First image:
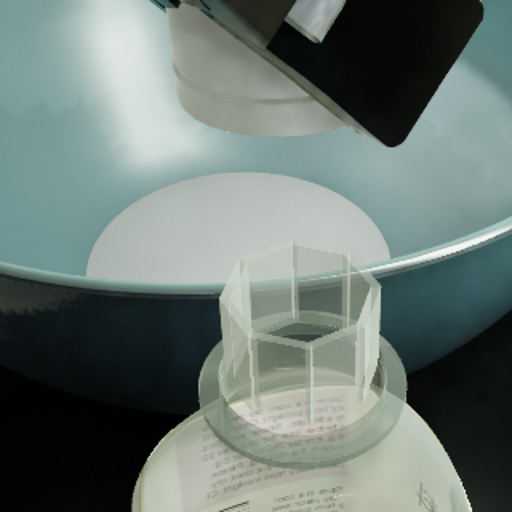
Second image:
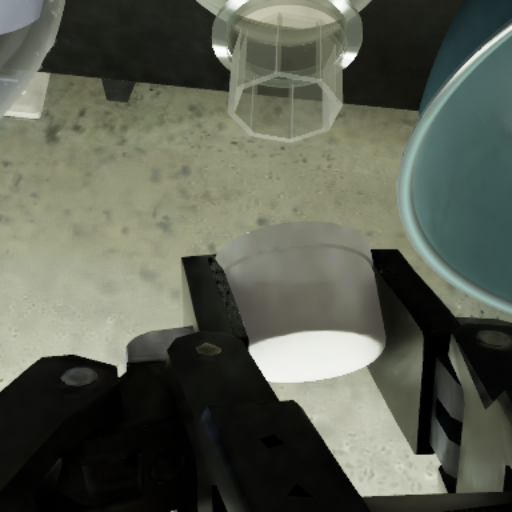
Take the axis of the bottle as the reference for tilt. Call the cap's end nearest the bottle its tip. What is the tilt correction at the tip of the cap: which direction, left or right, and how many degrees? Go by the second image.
Right, 9°
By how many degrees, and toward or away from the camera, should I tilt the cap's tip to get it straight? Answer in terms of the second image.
2 degrees, away from the camera.
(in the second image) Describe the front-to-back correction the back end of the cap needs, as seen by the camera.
Leaning toward the camera
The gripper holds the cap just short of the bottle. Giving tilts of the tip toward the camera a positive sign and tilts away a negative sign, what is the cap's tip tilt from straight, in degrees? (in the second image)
+2°
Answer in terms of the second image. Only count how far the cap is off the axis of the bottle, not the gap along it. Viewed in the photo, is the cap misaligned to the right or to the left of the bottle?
Right
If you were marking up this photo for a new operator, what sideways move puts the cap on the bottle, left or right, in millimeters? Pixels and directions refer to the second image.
Left, 2.0 mm
